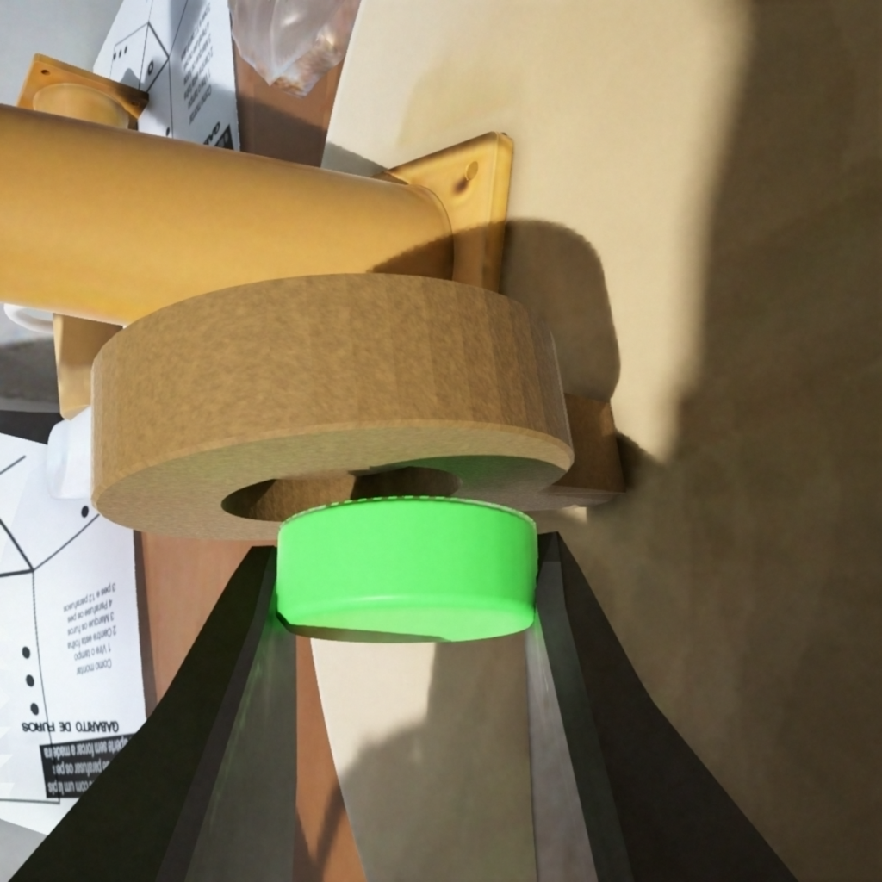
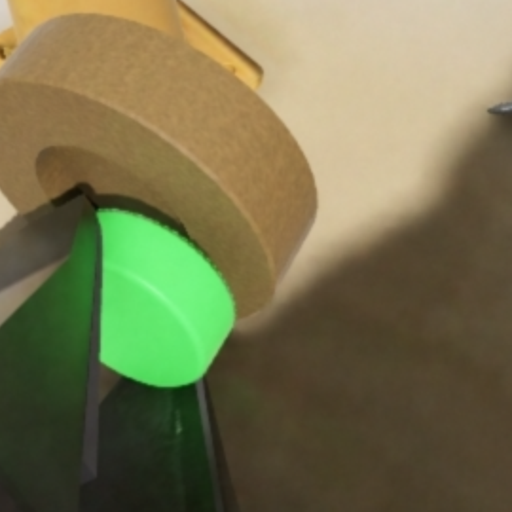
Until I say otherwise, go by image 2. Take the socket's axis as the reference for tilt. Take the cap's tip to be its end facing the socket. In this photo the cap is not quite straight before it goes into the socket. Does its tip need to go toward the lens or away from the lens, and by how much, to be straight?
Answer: Toward the lens, 8°

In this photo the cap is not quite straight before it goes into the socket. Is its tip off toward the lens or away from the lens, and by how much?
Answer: Away from the lens, 8°

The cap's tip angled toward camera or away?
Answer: away

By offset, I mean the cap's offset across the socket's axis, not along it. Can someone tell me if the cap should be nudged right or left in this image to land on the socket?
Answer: It should be nudged left.

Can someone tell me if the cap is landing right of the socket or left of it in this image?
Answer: It's landing right of it.

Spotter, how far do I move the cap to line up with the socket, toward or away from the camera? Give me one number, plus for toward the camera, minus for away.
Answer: -3 mm

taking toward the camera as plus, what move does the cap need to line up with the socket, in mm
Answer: -3 mm
